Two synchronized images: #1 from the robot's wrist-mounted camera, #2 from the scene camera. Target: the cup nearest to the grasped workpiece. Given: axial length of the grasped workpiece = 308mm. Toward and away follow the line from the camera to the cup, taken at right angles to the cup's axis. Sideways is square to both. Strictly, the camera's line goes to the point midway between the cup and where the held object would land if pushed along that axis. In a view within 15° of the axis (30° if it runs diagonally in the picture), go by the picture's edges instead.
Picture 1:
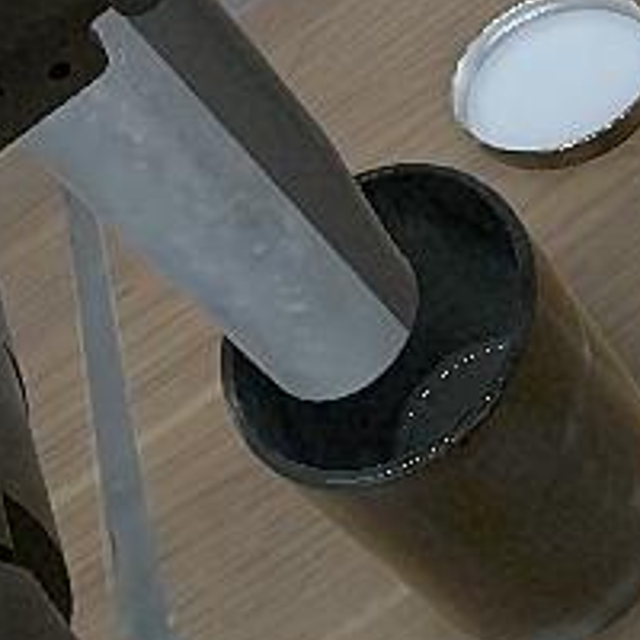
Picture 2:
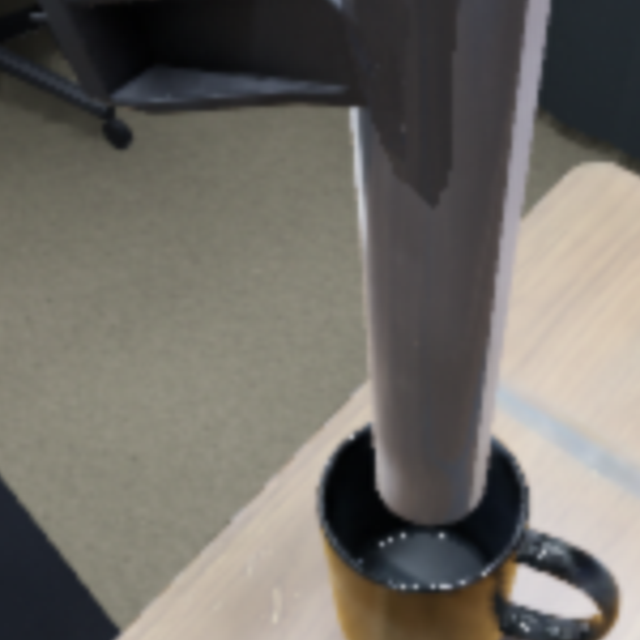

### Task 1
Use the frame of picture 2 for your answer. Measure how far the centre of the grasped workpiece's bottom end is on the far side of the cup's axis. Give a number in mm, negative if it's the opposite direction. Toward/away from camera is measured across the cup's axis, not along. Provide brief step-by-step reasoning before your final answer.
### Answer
Picture 2: bottom at (431, 480), cup at (424, 496)
Picture 1: bottom at (339, 316), cup at (364, 304)
Let g be the gap along the axis, d the offset away from picture 2's camera, and s the offset to the right in picture 2
s ≈ 2.8 mm
In picture 2 it looks 6.7 mm out along the axis: 0.55 g + 0.83 d - 0.01 s = 6.7
In picture 1 it looks 2.1 mm out along the axis: 0.68 g - 0.28 d + 0.68 s = 2.1
Solving: g = 2.8 mm, d = 6.2 mm
So: 6.2

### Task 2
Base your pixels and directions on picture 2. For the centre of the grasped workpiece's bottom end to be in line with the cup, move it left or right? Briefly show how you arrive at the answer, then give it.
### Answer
Bottom at (431, 480), cup at (424, 496)
Gap along the axis ≈ 2.8 mm
Pushed straight in, it lands at (431, 484)
Its miss has a component of 6.5 px right
Scale that way ≈ 2.34 px/mm
Offset = 6.5 / 2.34 = 2.8 mm
So: Left

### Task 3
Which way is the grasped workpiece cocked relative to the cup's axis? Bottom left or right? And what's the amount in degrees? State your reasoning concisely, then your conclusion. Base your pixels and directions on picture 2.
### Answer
Bottom at (431, 480)
50 mm back along its center line: (433, 401)
If it were straight, that would be at (433, 402)
The difference has a component of 0.0 px left
At about 2.7 px/mm, that's 0.0 / 2.7 = 0.0 mm
Its top leans asin(0.0 / 50) = 0° that way
So: 0°
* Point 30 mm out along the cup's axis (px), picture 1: (305, 239)
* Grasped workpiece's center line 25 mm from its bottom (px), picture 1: (289, 263)
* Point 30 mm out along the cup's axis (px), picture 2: (425, 453)
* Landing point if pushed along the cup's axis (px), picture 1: (344, 322)
